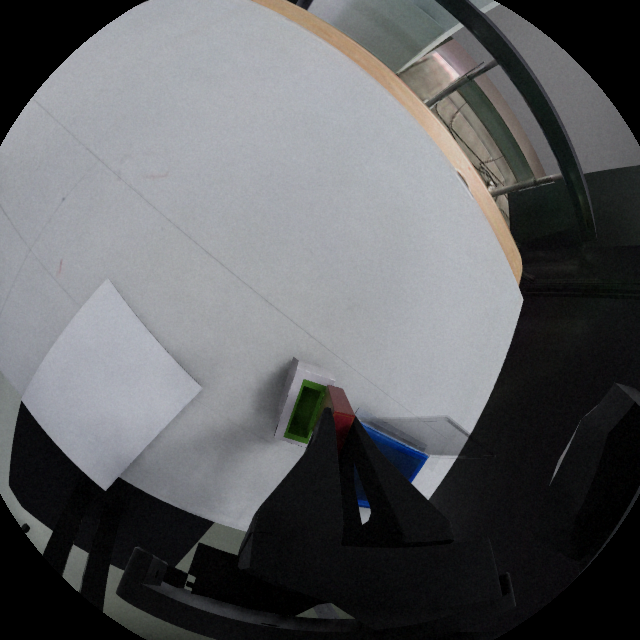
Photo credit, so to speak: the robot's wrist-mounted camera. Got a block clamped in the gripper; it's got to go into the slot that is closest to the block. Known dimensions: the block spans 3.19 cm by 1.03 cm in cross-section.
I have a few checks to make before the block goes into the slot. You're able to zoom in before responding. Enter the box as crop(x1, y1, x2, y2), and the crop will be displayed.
crop(240, 320, 400, 480)
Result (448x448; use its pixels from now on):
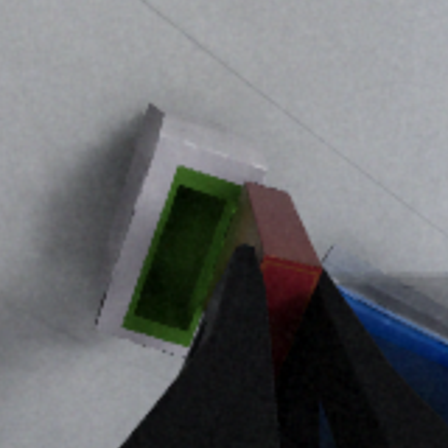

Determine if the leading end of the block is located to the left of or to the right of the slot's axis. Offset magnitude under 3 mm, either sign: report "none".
Right

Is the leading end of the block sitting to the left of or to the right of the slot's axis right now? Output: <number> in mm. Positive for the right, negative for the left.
14

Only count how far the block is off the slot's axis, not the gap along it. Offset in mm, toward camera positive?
4 mm

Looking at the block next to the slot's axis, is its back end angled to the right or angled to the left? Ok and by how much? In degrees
Right, 1°

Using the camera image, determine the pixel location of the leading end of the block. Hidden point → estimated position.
(244, 248)

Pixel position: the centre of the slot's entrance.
(183, 261)

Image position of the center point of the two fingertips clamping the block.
(269, 276)

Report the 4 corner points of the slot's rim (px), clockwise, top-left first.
(179, 184), (236, 202), (188, 331), (132, 315)

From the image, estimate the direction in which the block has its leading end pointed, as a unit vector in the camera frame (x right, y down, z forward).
[-0.05, -0.04, 1.00]

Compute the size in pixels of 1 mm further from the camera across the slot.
3.9

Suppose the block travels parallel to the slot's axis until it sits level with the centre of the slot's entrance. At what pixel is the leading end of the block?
(243, 241)

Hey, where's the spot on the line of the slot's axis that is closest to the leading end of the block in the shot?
(183, 269)
